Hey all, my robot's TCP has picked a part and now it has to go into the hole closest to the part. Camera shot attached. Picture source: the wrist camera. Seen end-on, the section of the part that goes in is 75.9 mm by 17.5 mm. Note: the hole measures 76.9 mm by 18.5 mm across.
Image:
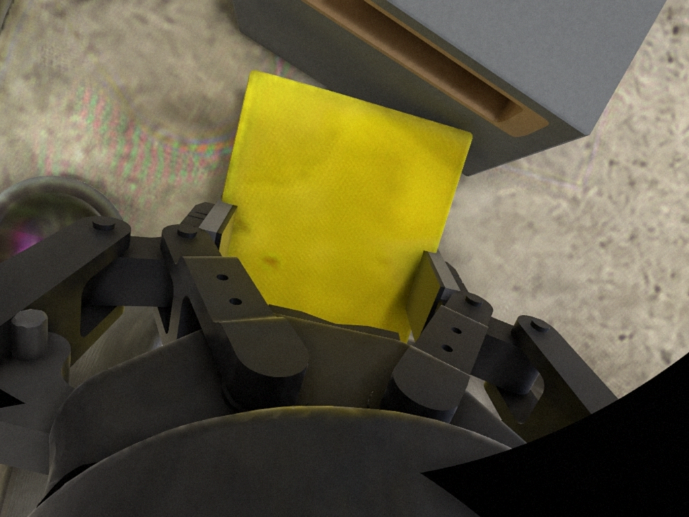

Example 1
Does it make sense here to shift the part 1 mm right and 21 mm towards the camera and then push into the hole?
No. Swing the part's tail end 16° left and 14° towards the camera, pivoting on its leading end. Twist it 4° counterclockwise, as seen from its tail end. Then make that move, and guide it straight in.
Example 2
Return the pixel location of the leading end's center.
[365, 102]
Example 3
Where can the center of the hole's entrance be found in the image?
[402, 45]
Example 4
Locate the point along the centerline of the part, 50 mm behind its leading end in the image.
[327, 244]
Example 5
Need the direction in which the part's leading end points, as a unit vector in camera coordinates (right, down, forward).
[0.26, -0.93, -0.24]
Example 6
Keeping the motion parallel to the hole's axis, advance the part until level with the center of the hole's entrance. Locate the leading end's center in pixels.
[384, 70]
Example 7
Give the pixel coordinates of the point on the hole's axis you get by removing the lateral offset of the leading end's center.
[380, 83]
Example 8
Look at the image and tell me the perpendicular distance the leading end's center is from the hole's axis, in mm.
21 mm
